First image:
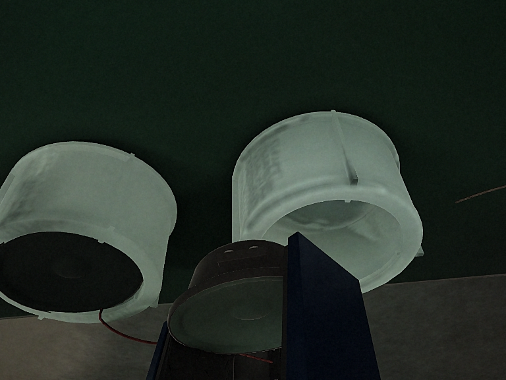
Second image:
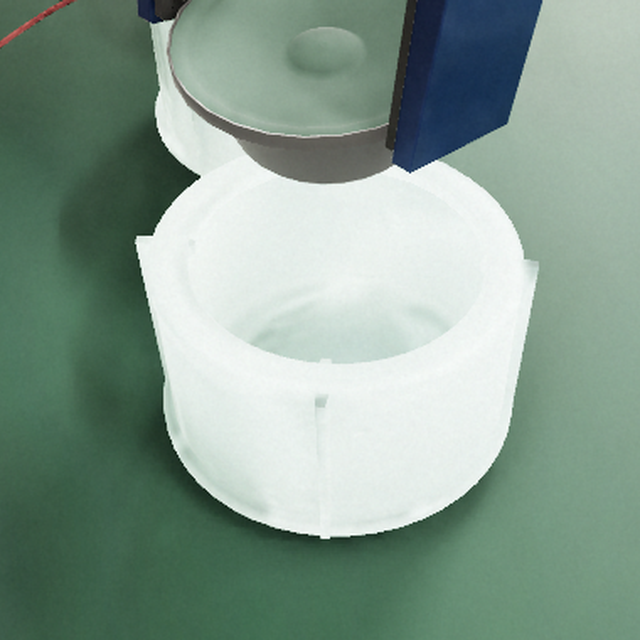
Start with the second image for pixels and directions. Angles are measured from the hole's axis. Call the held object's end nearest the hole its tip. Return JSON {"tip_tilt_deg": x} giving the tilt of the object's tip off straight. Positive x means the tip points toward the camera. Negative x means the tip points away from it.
{"tip_tilt_deg": -4.9}
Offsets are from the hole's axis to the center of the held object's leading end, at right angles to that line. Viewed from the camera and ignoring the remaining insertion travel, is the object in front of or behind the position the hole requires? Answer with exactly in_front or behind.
behind
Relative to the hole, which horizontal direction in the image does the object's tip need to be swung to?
Left
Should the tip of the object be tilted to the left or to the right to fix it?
The tip should be tilted to the left.
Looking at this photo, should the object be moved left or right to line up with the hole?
It should be moved right.
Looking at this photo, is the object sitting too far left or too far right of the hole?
It's sitting too far left.
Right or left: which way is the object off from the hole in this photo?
It's off to the left.
